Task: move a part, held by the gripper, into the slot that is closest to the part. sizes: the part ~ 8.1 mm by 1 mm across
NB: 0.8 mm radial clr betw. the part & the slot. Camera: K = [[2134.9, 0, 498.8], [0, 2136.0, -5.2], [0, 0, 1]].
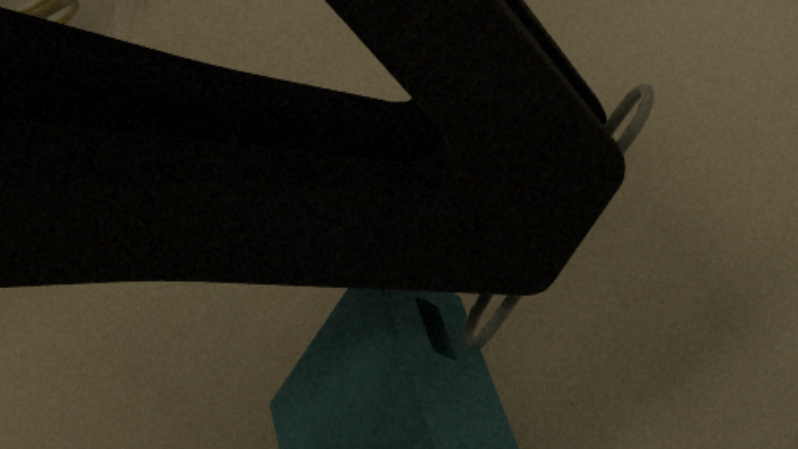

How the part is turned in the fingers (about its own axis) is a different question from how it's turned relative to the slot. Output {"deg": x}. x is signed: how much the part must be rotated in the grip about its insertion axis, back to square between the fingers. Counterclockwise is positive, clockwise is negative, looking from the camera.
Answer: {"deg": 5}
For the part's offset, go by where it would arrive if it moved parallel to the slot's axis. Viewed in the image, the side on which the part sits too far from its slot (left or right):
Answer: Right
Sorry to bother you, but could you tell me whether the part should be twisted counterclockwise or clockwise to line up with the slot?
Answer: Counterclockwise
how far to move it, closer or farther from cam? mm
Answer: farther, 1.6 mm
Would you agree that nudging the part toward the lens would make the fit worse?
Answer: Yes
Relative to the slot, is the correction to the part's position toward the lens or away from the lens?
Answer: Away from the lens
